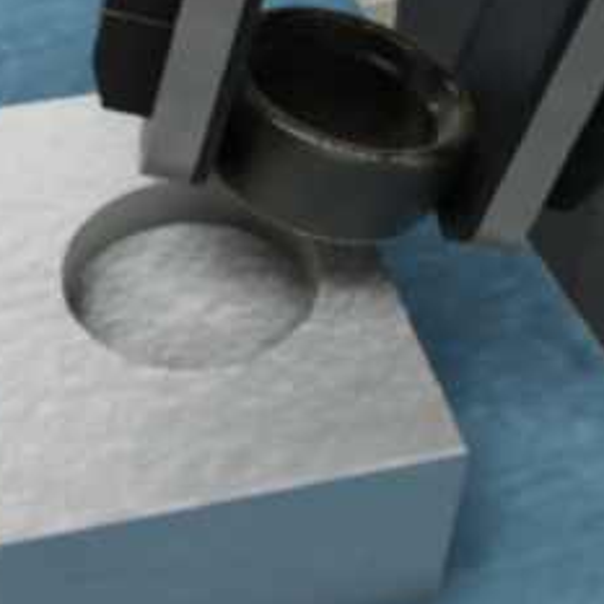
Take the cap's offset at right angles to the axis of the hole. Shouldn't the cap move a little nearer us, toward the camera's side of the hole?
Yes
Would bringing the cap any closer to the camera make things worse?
No
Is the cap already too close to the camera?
No
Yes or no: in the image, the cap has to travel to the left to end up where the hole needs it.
Yes
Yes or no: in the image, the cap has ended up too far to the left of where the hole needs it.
No
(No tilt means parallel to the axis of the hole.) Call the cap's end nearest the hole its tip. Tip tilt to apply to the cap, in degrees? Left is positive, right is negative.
-14°
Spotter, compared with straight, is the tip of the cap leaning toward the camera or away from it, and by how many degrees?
Toward the camera, 6°
